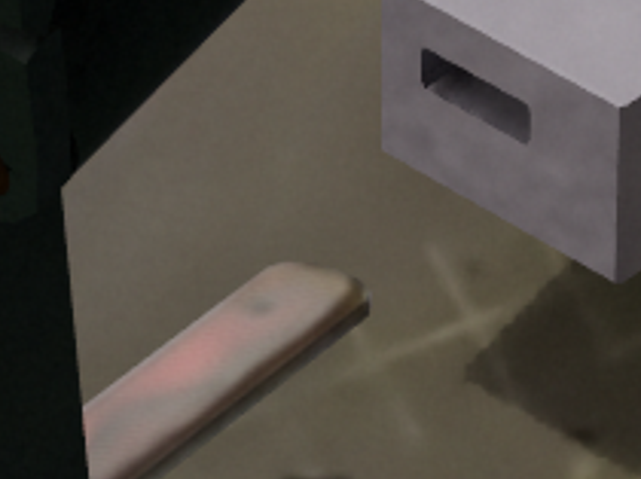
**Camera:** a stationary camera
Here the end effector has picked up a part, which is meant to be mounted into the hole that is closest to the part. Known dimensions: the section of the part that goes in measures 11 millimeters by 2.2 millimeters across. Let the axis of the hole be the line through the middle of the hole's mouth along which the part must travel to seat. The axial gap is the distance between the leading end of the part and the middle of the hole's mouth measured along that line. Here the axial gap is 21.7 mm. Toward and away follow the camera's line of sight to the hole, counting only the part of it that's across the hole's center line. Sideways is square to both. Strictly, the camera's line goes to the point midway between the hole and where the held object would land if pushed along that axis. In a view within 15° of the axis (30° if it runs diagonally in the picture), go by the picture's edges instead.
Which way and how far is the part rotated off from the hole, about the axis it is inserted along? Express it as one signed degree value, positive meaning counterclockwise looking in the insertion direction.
+5°
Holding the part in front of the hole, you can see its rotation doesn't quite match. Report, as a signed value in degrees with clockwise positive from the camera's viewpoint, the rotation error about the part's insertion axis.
-5 degrees
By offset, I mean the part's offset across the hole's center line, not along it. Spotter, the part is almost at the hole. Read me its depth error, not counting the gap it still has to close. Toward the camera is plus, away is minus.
-3 mm
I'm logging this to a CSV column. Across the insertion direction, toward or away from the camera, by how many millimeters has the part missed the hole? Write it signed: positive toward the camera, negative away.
-3
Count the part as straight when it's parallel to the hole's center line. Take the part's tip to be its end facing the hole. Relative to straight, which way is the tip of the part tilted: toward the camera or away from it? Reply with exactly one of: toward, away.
away
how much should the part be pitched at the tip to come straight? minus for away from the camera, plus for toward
+9°
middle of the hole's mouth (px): (475, 96)
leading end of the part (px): (337, 277)
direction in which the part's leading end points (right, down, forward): [0.55, -0.43, 0.71]
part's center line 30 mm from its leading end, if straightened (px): (98, 435)
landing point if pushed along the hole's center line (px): (501, 169)
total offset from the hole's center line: 7 mm
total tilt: 9 degrees
